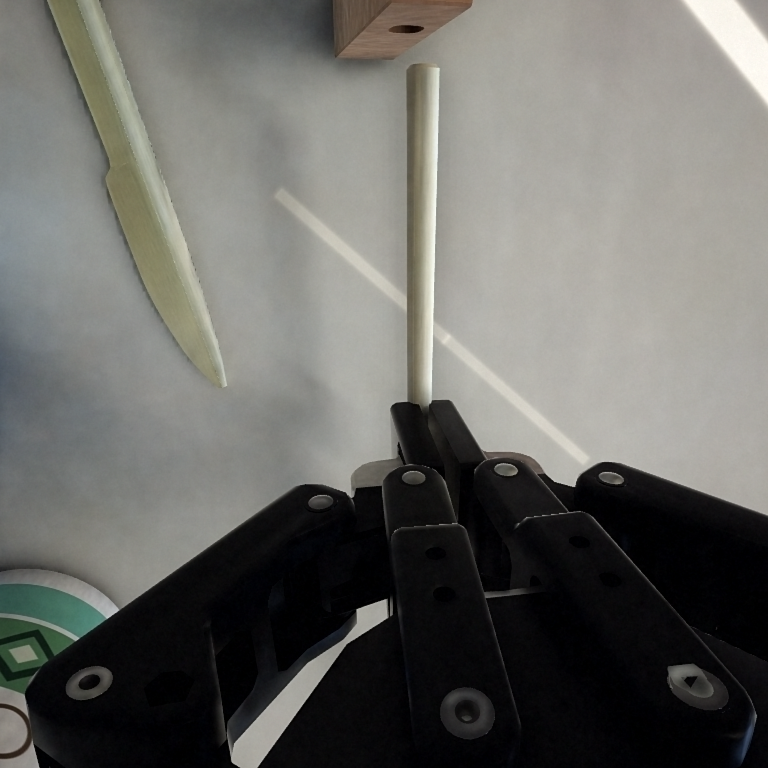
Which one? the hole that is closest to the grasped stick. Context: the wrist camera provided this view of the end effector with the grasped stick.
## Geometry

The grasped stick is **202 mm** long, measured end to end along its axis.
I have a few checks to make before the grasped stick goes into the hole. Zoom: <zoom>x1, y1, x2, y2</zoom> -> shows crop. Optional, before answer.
<zoom>330, 0, 520, 190</zoom>
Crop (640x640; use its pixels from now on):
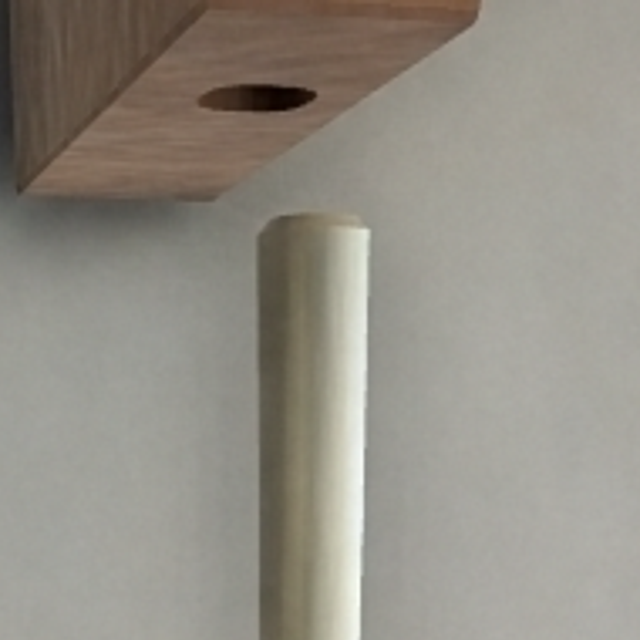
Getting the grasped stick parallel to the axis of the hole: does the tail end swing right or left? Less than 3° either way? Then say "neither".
neither
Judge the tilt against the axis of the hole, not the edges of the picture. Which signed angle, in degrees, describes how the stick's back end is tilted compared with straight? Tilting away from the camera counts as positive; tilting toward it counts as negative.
+4°
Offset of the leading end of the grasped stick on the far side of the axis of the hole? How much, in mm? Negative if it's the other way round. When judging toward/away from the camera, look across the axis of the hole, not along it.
-3.8
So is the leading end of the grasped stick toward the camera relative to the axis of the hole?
Yes
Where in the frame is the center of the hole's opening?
(256, 99)
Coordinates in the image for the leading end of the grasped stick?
(312, 218)
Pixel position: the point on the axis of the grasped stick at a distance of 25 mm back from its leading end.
(311, 634)
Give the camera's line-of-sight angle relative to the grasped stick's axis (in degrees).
85°
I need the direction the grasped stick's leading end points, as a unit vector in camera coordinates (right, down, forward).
[-0.02, -0.94, -0.35]
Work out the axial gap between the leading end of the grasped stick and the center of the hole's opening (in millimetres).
7.5 mm
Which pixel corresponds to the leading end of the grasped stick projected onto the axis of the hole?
(256, 229)
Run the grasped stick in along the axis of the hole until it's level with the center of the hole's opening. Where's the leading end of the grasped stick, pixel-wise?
(312, 83)
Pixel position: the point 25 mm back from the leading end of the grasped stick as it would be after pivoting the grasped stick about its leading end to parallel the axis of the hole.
(311, 635)
